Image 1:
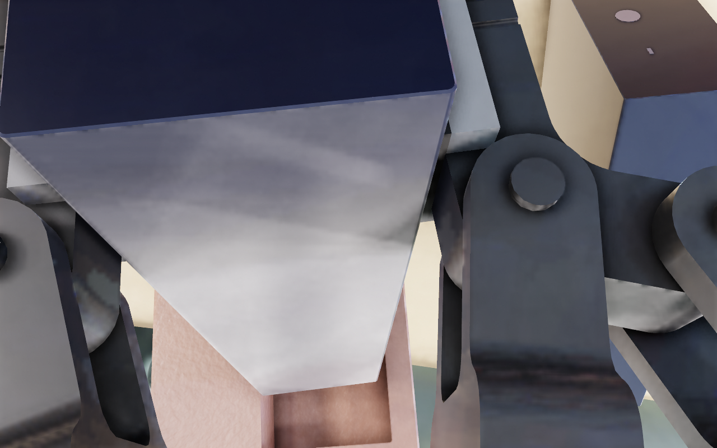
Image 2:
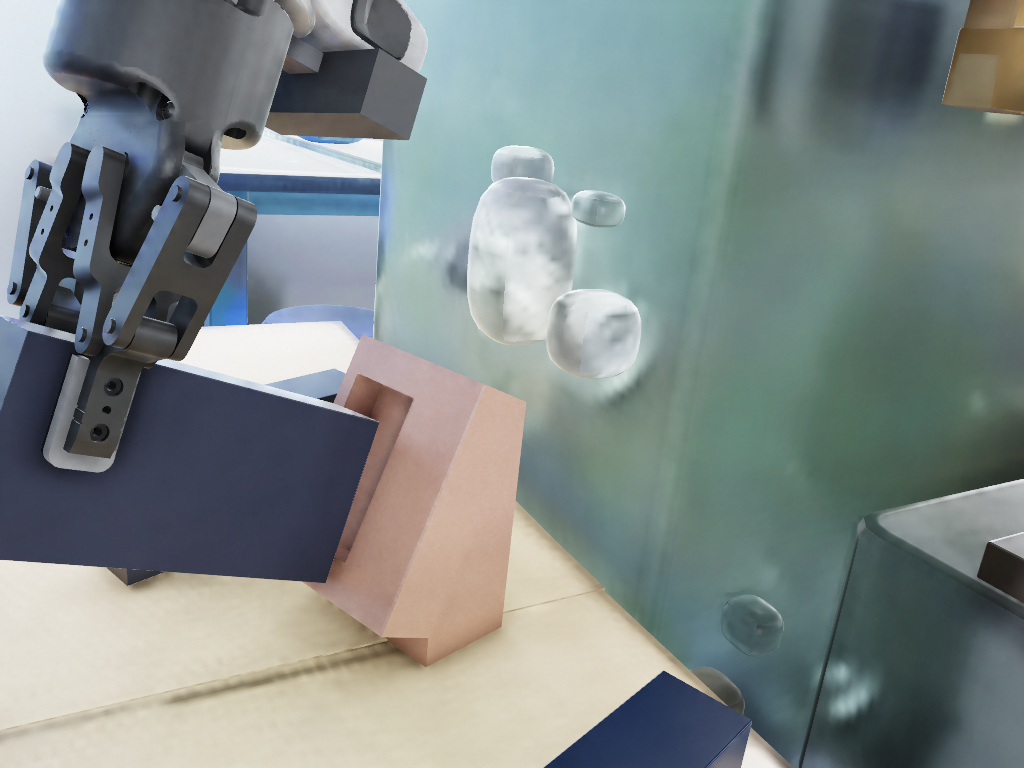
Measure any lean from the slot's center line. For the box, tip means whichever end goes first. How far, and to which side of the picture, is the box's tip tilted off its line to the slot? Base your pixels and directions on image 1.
5° to the left
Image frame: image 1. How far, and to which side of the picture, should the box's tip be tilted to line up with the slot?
5° to the right
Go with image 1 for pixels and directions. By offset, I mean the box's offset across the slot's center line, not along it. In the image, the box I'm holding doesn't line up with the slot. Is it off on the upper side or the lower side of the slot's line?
upper
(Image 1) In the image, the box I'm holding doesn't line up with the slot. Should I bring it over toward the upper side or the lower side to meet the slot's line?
lower
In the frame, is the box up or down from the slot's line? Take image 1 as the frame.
It's up from the line in the frame.
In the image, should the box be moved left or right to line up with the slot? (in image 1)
Right
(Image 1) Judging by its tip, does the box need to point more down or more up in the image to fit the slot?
up
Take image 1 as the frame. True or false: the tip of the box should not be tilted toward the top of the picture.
False
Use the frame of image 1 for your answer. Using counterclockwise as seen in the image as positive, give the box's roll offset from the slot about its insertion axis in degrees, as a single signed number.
3
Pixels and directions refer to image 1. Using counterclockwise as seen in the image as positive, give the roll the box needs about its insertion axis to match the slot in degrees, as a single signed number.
-3
